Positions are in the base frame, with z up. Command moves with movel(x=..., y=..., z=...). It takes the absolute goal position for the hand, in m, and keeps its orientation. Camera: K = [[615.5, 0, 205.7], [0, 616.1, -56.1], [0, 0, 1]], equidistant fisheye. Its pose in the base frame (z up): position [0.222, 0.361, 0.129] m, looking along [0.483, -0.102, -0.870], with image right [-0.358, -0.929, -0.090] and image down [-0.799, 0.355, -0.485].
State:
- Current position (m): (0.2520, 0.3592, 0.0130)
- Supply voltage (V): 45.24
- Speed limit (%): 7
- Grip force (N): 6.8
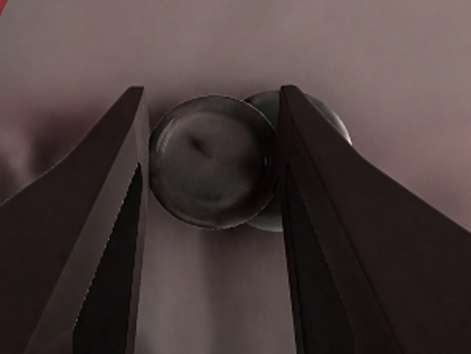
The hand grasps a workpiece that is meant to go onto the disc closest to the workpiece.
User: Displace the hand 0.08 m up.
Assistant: movel(x=0.2520, y=0.3592, z=0.0930)

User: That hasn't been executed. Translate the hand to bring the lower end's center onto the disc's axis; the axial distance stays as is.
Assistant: movel(x=0.2482, y=0.3464, z=0.0130)
